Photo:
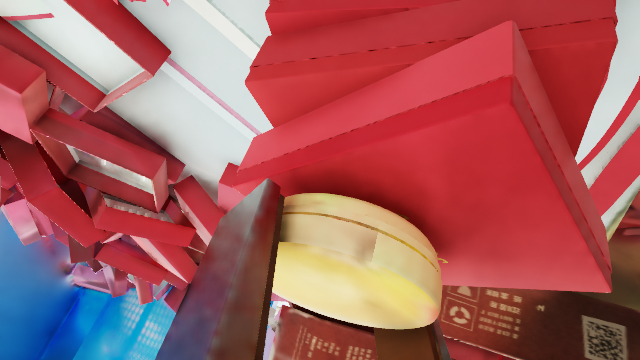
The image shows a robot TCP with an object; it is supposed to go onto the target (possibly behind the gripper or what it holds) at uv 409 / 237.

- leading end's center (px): (346, 242)
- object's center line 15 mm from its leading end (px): (334, 286)
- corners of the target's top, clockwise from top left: (228, 187), (512, 101), (614, 295), (375, 282)
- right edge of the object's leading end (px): (435, 264)
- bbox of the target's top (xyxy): [228, 101, 614, 295]
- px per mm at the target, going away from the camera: 1.2
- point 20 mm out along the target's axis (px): (399, 298)
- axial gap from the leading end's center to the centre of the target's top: 7.3 mm
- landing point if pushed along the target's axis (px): (351, 222)

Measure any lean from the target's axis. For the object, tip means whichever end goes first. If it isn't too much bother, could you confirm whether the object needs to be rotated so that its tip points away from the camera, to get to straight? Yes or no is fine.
No

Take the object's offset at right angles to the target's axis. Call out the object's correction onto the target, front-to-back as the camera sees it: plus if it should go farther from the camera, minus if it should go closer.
+1.4 mm

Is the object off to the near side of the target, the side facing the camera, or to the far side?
near

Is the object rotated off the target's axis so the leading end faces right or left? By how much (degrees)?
0°
